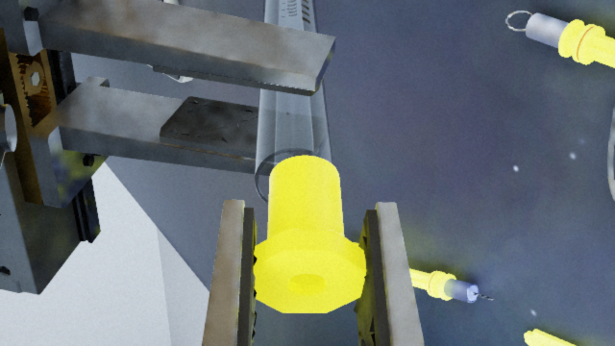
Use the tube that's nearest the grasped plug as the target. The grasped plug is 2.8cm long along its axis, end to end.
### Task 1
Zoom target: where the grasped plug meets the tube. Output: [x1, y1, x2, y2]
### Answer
[170, 30, 460, 320]
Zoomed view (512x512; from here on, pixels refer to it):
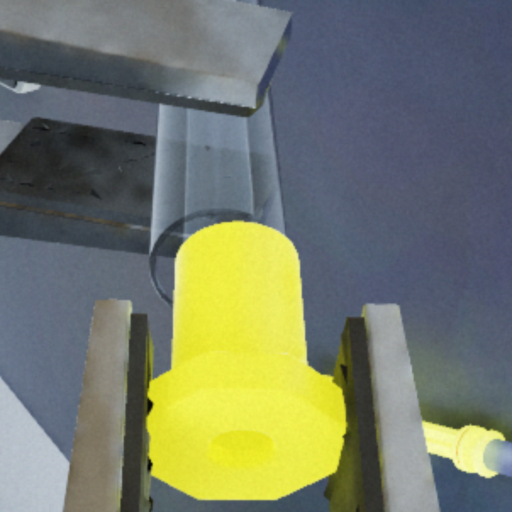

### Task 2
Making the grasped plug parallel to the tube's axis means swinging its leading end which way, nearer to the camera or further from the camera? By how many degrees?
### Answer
12 degrees further

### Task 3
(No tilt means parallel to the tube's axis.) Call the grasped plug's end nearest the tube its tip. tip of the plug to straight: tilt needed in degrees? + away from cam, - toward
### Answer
+12°

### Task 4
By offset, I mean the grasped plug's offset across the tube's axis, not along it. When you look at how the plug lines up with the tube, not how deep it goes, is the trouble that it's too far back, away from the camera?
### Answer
No

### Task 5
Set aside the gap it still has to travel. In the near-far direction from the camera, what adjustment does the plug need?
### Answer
Move it farther from the camera.
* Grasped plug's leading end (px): [237, 261]
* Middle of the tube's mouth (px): [219, 268]
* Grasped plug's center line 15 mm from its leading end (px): [239, 354]
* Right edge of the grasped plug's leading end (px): [298, 260]
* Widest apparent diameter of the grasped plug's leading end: 123 px
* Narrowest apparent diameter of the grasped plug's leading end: 81 px
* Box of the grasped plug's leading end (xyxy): [175, 219, 298, 300]
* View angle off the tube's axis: 37 degrees
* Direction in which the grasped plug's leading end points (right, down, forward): [-0.02, -0.75, 0.66]
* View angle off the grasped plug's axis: 49 degrees
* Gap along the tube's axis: 2.7 mm
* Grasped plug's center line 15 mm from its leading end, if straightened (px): [240, 336]
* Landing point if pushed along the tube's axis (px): [236, 249]
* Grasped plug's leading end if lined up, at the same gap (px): [220, 281]
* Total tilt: 12 degrees
